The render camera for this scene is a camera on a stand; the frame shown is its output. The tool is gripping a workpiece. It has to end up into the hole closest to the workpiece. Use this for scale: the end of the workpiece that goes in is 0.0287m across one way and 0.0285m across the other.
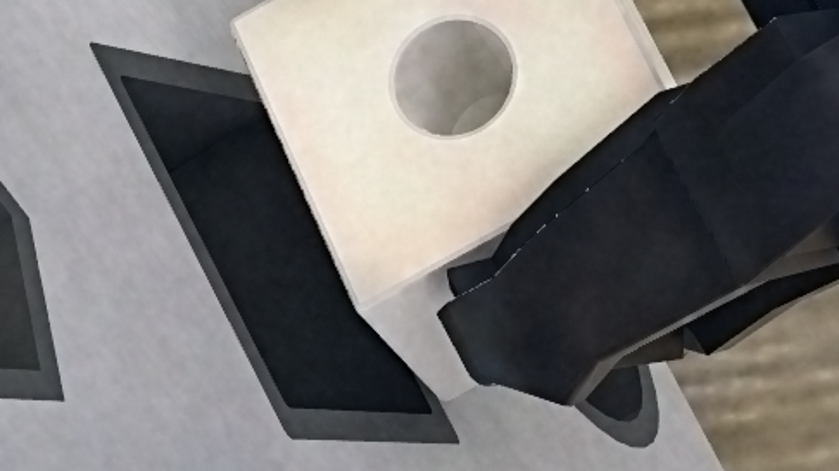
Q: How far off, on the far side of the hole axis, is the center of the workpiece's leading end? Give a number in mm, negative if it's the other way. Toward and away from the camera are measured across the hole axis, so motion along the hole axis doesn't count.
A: -0.3

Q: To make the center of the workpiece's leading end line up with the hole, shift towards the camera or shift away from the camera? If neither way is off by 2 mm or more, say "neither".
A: neither

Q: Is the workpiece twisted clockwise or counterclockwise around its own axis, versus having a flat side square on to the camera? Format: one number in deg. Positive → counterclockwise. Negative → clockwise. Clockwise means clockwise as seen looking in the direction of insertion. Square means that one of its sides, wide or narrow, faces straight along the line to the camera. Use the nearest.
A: -23

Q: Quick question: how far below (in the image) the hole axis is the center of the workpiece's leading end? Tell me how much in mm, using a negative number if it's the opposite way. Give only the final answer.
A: 0.2

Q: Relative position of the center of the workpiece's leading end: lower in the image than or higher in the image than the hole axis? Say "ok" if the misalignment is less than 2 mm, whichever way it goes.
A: ok

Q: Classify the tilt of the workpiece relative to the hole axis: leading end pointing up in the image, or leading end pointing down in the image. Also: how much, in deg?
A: up, 4 deg

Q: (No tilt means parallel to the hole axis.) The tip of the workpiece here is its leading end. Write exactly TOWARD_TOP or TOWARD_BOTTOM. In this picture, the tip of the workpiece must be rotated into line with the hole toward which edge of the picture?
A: TOWARD_BOTTOM

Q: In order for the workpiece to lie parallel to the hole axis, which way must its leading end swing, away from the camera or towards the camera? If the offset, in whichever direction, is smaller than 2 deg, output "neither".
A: away

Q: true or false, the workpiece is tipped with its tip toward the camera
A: true

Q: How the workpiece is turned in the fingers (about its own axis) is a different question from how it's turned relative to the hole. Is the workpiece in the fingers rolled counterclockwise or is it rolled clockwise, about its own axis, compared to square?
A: clockwise

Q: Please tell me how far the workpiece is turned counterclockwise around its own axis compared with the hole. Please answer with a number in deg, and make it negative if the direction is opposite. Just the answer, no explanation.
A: -8

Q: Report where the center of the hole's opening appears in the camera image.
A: (280, 249)

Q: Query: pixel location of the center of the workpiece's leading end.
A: (332, 218)

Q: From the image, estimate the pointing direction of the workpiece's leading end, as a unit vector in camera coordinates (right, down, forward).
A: [-0.88, 0.47, 0.02]

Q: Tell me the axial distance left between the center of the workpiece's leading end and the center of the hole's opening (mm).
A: 5.5 mm

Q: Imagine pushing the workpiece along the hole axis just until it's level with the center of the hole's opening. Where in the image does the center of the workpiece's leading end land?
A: (280, 251)

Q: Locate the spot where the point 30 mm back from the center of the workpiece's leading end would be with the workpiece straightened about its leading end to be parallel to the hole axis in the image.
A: (625, 33)
